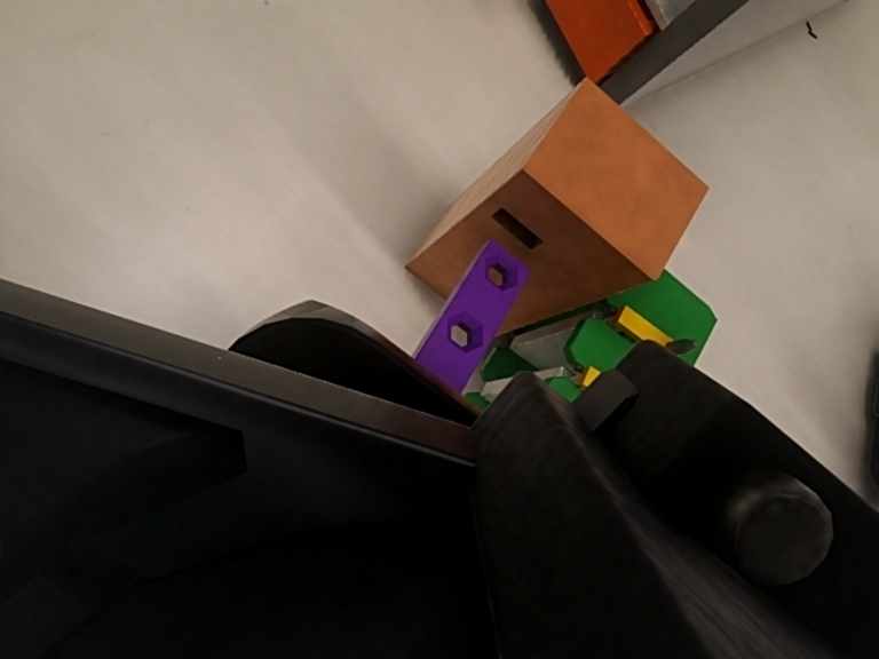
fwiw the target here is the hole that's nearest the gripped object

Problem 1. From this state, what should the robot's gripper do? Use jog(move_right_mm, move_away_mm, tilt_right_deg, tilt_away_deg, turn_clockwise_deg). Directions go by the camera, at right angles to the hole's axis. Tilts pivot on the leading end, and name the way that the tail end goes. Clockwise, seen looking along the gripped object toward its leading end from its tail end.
jog(-1.7, -1.9, -2, 10, 1)
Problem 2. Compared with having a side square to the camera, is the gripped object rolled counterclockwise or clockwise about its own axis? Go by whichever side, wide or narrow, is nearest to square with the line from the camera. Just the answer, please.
clockwise
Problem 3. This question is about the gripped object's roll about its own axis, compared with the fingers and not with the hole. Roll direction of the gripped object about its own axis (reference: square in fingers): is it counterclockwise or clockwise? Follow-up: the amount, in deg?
1 deg counterclockwise
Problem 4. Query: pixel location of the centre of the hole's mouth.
(516, 229)
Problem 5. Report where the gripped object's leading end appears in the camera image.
(505, 259)
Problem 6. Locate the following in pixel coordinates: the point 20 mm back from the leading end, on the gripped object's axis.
(466, 323)
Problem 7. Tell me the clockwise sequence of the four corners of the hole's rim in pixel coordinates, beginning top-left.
(490, 216), (502, 207), (544, 242), (530, 249)
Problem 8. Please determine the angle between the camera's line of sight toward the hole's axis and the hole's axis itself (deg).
61
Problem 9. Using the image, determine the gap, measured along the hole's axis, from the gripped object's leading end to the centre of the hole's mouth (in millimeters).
7.2
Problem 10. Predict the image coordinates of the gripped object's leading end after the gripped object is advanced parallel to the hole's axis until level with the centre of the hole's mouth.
(520, 236)
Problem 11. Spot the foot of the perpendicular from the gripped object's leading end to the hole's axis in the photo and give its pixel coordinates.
(501, 252)
